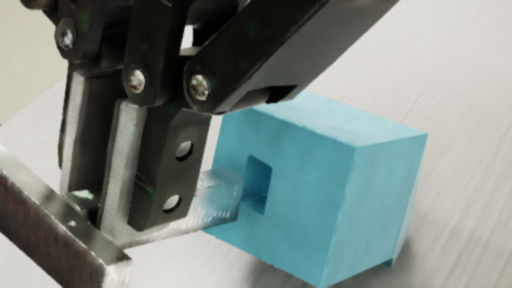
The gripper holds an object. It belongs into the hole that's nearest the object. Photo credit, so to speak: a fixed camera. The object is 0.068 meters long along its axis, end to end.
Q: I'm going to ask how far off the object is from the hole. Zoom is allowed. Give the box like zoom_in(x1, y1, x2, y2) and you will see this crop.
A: zoom_in(190, 90, 330, 230)
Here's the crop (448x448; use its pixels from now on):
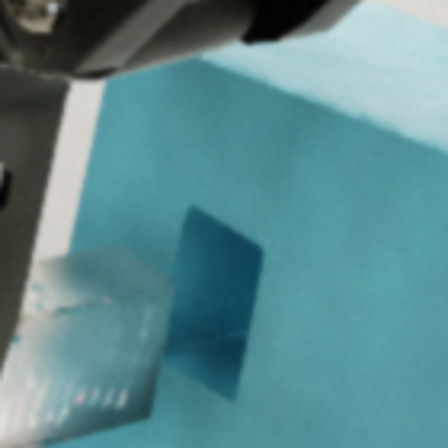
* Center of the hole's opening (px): (211, 303)
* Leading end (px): (136, 330)
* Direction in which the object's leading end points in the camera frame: [0.65, -0.09, 0.75]
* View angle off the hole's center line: 36°
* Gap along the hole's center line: 7 mm
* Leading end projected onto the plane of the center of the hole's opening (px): (181, 319)
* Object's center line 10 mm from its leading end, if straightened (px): (68, 345)
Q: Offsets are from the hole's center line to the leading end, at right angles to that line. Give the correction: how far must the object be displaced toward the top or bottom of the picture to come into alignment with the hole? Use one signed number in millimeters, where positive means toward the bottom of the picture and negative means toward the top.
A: -1 mm
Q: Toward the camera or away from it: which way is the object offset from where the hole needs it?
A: Away
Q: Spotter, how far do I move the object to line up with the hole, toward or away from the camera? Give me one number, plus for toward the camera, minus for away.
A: +4 mm
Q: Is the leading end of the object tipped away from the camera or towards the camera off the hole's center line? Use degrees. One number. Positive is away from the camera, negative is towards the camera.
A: -6
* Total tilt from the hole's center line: 6°
